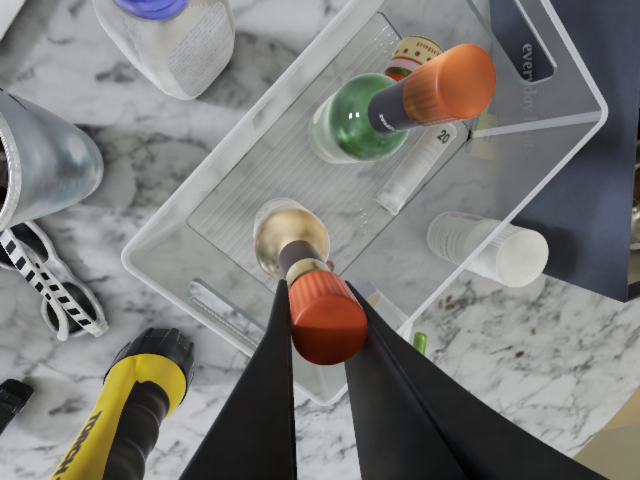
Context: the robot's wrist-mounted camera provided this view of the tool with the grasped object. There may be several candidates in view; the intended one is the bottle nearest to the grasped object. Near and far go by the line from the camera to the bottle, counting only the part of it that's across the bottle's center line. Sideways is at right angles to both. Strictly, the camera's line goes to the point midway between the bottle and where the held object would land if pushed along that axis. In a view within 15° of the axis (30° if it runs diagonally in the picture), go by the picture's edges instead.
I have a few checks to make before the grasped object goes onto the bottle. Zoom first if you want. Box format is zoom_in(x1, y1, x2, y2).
zoom_in(260, 240, 390, 370)
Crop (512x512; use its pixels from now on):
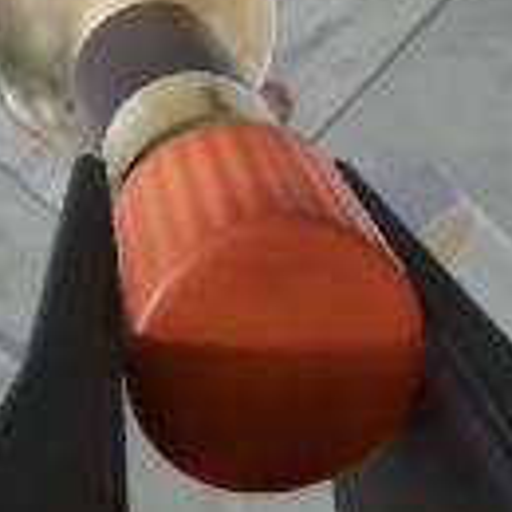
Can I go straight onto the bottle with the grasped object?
Not yet. Shift the grasped object 2 mm away from the viewer. Then push it straight on.
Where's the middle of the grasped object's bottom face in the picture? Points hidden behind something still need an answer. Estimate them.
x=230, y=242
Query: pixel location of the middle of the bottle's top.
x=214, y=207
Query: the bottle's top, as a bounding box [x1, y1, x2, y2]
[116, 112, 310, 298]
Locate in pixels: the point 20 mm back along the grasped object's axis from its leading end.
x=276, y=350
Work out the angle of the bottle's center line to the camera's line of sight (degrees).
25 degrees
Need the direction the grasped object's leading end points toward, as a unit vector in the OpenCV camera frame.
[-0.18, -0.22, 0.96]
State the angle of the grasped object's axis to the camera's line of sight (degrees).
26 degrees
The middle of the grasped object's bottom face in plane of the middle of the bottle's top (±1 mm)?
No
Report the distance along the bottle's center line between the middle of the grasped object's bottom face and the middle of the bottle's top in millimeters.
13 mm
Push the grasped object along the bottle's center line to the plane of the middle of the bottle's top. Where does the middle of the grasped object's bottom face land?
x=206, y=189
